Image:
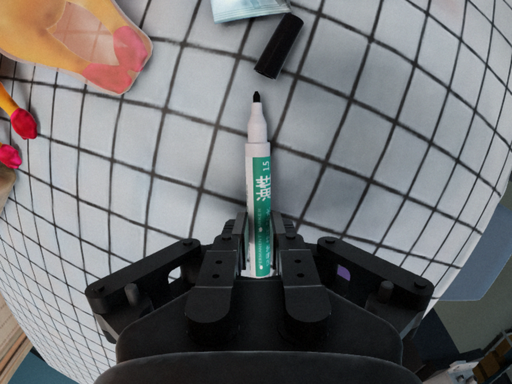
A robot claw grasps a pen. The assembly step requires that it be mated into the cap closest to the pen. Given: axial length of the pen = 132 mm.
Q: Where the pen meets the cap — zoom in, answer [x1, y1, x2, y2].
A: [210, 60, 310, 160]
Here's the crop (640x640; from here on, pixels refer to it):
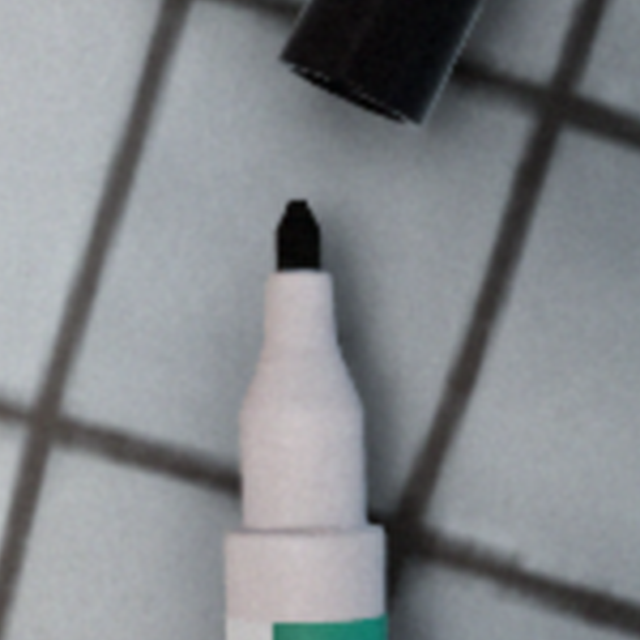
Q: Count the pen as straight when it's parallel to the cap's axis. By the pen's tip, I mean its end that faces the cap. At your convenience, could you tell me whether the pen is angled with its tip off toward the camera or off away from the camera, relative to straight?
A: Away
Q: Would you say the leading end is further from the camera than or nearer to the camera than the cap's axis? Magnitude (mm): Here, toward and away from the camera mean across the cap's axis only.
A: Unclear from this view: probably between 17.0 mm nearer and 2.0 mm further. A closer look or another angle would help.
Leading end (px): (297, 200)
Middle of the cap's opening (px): (348, 95)
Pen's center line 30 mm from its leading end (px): (304, 513)
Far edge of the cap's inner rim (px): (346, 100)
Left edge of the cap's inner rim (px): (290, 68)
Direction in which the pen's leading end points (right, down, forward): [-0.02, -0.96, -0.27]
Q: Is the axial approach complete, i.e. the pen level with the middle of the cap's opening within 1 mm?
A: No
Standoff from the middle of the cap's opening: 11.2 mm
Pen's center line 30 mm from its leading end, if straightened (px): (162, 479)
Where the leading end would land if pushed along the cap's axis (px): (349, 95)
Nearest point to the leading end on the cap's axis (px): (296, 199)
